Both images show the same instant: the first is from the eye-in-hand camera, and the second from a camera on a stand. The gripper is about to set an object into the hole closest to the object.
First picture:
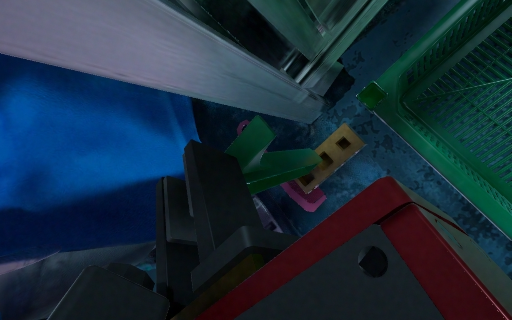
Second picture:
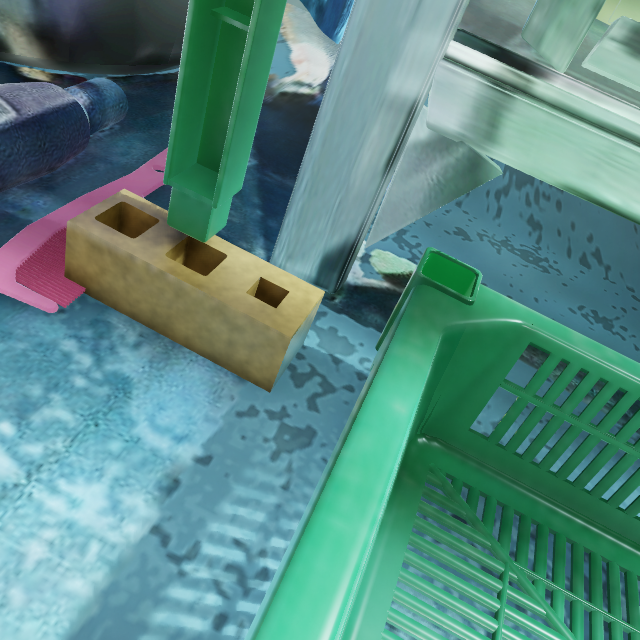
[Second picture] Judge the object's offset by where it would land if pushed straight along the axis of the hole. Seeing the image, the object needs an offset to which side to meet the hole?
The right

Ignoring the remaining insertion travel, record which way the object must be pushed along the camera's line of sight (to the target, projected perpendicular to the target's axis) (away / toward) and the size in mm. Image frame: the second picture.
Toward, 10 mm
